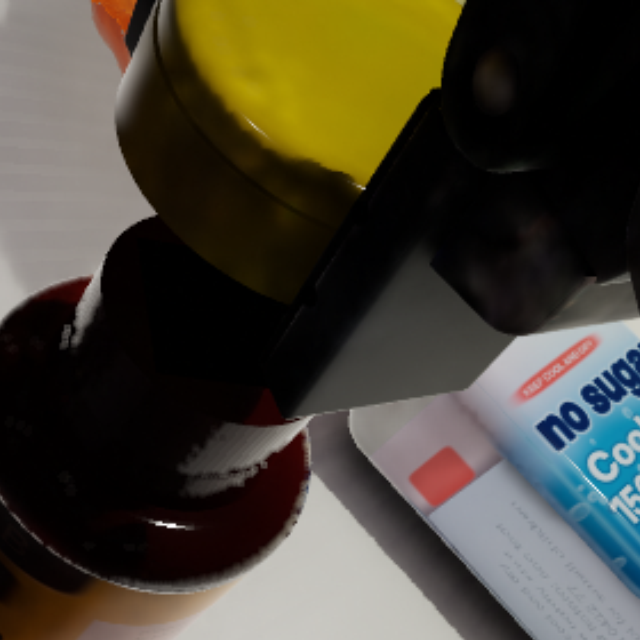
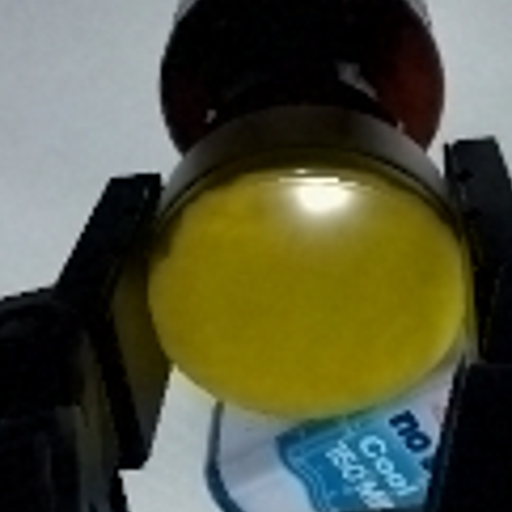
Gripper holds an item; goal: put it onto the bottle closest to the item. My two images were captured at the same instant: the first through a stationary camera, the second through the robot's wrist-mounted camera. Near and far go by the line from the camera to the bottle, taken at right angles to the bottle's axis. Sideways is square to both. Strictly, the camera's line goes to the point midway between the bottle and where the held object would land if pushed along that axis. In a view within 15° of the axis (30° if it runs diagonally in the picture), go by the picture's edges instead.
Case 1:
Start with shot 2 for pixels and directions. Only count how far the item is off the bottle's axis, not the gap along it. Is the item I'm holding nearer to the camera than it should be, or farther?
It's nearer than it should be.
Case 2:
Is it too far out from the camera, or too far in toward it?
Too far in toward the camera, 4.3 mm.
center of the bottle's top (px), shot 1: (225, 313)
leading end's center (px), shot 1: (291, 165)
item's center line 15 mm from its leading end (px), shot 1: (371, 53)
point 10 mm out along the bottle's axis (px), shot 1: (263, 261)
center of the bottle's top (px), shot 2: (303, 169)
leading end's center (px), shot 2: (307, 235)
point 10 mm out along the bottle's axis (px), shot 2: (303, 204)
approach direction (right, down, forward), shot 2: [-0.05, -0.52, 0.85]
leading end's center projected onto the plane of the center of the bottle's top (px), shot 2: (306, 145)
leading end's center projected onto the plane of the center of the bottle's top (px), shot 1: (192, 307)
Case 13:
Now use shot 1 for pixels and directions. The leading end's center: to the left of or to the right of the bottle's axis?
left
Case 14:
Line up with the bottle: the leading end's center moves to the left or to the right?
right
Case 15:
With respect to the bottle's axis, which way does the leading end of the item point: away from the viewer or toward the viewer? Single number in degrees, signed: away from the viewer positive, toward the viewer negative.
-1
